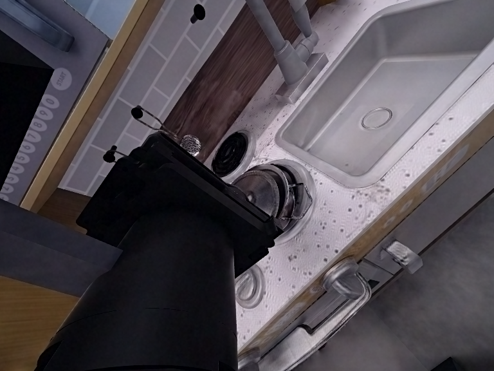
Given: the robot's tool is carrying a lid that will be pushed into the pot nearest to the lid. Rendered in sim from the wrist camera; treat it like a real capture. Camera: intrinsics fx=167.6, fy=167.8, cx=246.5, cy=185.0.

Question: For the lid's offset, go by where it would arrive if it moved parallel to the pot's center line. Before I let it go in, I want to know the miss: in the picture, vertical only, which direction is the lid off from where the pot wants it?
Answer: Down
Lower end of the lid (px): (245, 204)
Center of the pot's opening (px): (252, 199)
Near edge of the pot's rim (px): (281, 213)
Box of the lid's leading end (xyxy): [219, 170, 279, 244]
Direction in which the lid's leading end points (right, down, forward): [0.62, 0.38, 0.69]
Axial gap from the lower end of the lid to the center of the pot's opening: 6.4 mm
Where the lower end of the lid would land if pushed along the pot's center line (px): (248, 206)
